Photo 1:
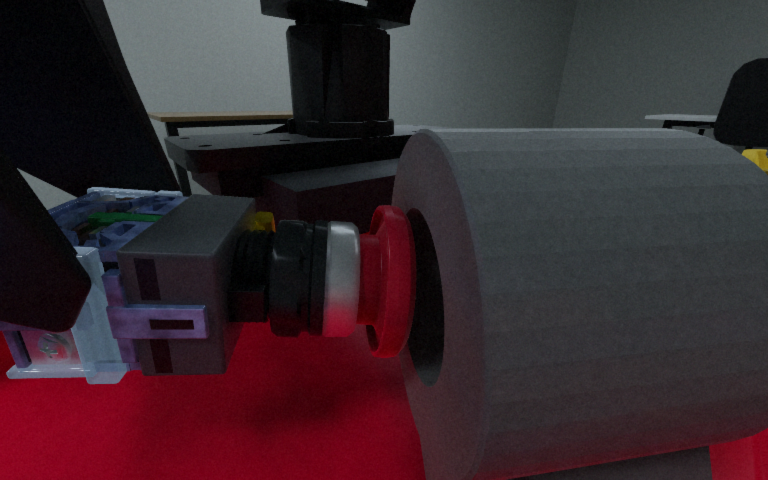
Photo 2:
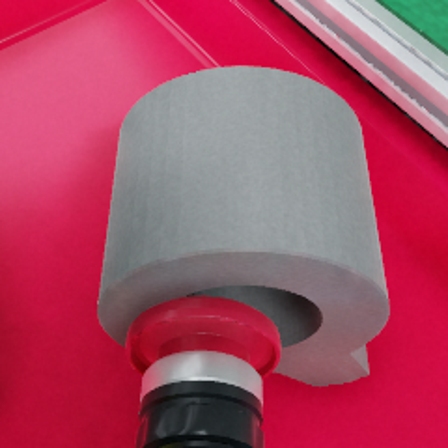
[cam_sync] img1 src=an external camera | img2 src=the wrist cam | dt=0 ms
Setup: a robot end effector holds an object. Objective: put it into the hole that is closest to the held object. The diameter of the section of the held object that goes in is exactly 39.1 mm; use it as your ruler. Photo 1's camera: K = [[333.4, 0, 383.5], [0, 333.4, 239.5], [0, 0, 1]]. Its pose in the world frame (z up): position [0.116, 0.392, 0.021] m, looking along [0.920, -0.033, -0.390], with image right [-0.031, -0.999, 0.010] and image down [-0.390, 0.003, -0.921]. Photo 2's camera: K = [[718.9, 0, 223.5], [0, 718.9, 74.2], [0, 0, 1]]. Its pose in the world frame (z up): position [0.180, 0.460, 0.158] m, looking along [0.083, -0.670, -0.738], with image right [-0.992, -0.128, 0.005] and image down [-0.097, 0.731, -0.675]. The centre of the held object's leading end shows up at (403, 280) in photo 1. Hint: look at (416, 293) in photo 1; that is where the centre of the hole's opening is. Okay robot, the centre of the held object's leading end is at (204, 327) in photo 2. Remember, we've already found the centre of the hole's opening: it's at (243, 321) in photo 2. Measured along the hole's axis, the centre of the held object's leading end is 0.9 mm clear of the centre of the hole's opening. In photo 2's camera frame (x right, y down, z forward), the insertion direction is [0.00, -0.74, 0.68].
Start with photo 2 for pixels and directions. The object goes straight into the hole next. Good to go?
No. Tilt the object's back end 6° away from the camera, pivoting on its leading end. Shift the object 10.0 mm right and 1.8 mm towards the camera. Then slide it straight in.
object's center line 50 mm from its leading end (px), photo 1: (201, 273)
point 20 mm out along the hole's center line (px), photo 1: (331, 300)
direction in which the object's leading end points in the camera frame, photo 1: [0.98, 0.05, 0.18]
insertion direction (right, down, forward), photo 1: [0.99, -0.05, 0.15]
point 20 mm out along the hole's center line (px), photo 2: (244, 402)
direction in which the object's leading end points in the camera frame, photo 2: [0.01, -0.66, 0.75]
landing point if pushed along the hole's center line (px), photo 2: (204, 324)
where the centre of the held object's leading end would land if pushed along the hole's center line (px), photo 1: (406, 279)

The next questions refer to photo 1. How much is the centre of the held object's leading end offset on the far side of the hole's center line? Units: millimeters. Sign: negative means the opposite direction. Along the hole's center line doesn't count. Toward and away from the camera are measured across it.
+9.5

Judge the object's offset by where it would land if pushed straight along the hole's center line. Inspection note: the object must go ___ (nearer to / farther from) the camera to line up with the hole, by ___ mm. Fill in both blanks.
Nearer to, 9.5 mm
